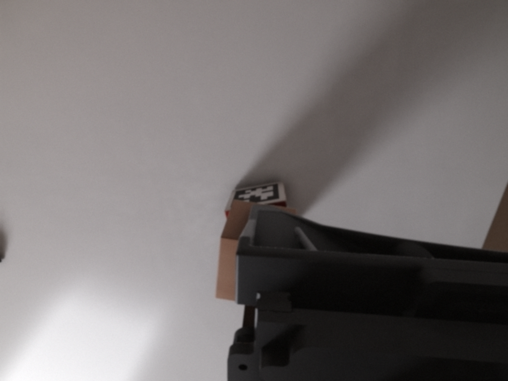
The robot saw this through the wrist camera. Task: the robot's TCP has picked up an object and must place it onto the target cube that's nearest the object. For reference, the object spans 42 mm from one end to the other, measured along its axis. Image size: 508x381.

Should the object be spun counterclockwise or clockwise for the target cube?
Counterclockwise
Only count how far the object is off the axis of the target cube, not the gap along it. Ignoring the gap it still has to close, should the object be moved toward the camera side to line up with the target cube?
No
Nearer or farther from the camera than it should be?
nearer
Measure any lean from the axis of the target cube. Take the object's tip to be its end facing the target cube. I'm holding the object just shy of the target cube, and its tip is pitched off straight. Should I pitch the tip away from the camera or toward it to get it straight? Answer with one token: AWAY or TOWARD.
AWAY
